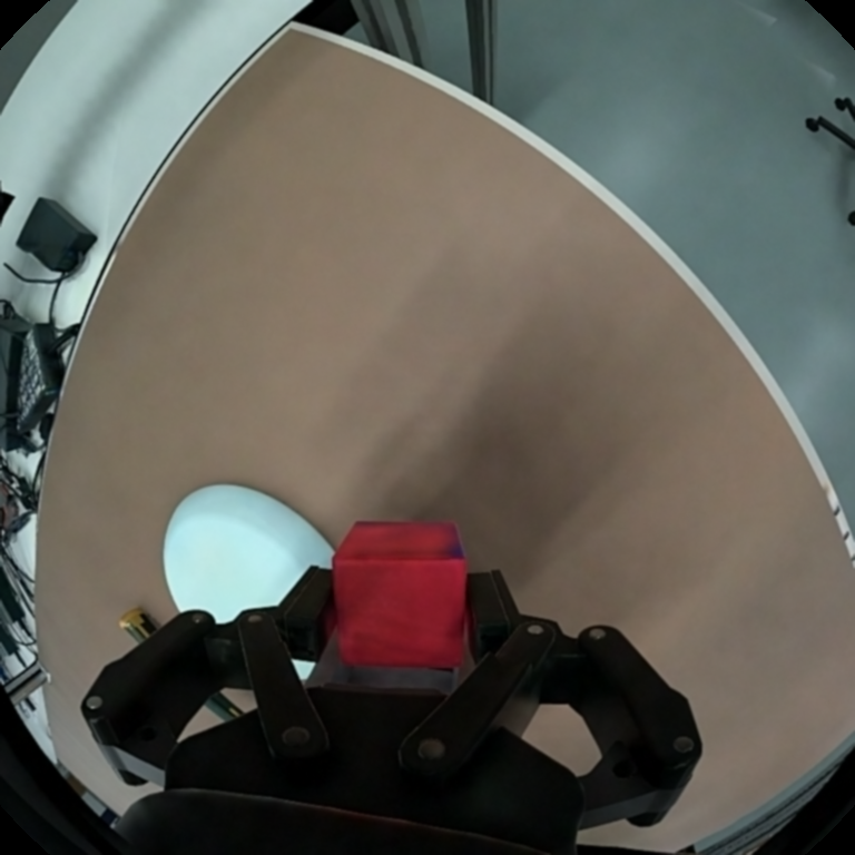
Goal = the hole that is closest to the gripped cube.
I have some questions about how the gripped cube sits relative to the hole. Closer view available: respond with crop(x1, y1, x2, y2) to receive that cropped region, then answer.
crop(200, 510, 520, 830)
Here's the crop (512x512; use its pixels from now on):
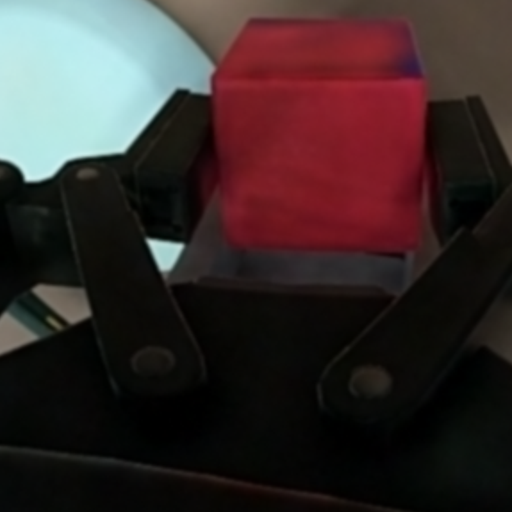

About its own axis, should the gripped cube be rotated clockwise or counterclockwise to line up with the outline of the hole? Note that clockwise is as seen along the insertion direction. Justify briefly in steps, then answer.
Across its leading end, its midline runs from [241, 200] to [413, 203]
Matched to the hole, that would run from [243, 195] to [413, 208]
So it's rolled about 7° counterclockwise
Answer: Clockwise

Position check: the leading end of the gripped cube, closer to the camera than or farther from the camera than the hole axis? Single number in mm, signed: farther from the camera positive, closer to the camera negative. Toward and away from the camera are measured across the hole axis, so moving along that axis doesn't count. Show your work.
Leading end at [326, 203], hole at [320, 245]
Gap along the axis ≈ 10.5 mm
Pushed straight in, it lands at [323, 228]
Its miss has a component of 16.6 px farther from the camera
Scale that way ≈ 2.32 px/mm
Offset = 16.6 / 2.32 = 7.2 mm
Answer: 7.2

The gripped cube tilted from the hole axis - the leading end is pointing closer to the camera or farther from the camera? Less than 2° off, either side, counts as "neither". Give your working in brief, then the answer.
Leading end at [326, 203]
30 mm back along its center line: [324, 111]
If it were straight, that would be at [336, 120]
The difference has a component of 9.6 px farther from the camera
At about 2.05 px/mm, that's 9.6 / 2.05 = 4.7 mm
Its back end leans asin(4.7 / 30) = 9° that way, so its leading end points closer to the camera
Answer: Closer

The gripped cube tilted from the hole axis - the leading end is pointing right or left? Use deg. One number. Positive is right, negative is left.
7

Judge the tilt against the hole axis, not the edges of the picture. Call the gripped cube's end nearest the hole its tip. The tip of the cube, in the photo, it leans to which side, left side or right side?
right

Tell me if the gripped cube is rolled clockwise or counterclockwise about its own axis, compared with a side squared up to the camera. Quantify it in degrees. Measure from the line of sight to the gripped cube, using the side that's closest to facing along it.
Clockwise, 4°
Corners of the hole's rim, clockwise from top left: [256, 172], [418, 201], [405, 331], [200, 290]
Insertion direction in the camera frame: [-0.12, 0.97, 0.19]
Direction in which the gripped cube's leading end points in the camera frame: [0.00, 1.00, 0.03]
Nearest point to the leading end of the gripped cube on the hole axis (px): [323, 219]
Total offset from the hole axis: 7.2 mm
